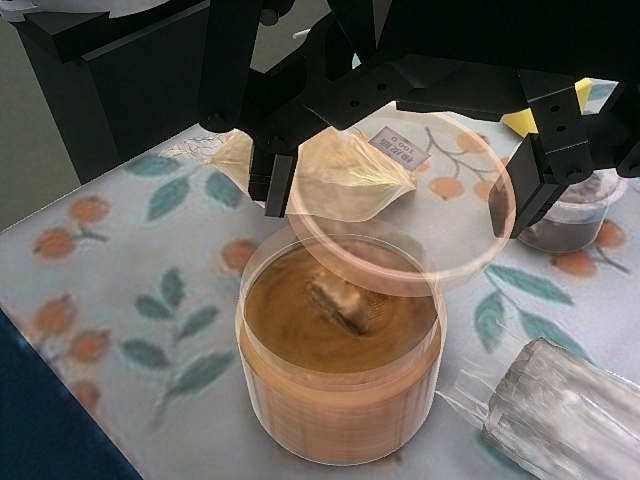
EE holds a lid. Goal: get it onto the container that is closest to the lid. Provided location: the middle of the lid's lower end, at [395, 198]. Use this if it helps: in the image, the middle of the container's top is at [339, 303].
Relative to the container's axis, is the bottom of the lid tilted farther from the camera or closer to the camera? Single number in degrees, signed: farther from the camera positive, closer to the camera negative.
+7
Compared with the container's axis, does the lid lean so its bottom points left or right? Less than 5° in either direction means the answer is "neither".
left
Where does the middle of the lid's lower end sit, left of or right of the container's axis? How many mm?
right, 19.8 mm
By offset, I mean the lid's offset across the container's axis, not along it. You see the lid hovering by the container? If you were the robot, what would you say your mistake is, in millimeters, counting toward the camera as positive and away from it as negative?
-22.8 mm
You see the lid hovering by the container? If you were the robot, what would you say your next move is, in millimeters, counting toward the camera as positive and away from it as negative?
+22.8 mm
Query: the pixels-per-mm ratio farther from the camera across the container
2.1
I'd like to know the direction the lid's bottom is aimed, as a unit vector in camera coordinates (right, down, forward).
[-0.13, 0.56, 0.82]
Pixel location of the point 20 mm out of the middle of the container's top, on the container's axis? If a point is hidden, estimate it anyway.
[338, 270]
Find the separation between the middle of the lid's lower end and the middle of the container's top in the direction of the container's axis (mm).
34.9 mm
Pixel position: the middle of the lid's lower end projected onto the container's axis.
[338, 242]
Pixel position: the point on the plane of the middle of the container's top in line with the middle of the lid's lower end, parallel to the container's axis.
[390, 260]
